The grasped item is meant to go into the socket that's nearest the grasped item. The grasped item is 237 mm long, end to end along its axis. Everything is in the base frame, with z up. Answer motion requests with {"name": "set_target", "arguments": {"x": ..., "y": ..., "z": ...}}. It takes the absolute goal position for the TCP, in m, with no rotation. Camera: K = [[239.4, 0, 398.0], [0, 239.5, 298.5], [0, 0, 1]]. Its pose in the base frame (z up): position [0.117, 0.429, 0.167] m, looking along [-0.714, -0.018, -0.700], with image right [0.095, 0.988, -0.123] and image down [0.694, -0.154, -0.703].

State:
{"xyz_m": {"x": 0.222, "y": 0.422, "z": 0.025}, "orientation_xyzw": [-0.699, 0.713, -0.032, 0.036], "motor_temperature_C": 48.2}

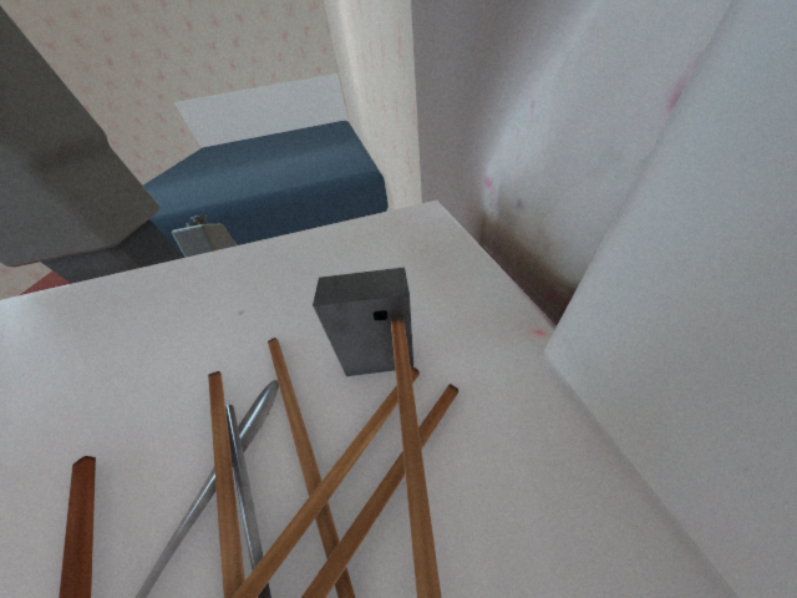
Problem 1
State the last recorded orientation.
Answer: [-0.699, 0.713, -0.032, 0.036]

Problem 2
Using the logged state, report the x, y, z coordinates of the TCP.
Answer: {"x": 0.222, "y": 0.422, "z": 0.025}

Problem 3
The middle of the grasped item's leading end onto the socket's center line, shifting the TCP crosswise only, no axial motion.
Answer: {"name": "set_target", "arguments": {"x": 0.222, "y": 0.413, "z": 0.028}}

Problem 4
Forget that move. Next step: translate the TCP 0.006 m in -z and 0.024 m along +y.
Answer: {"name": "set_target", "arguments": {"x": 0.222, "y": 0.446, "z": 0.019}}
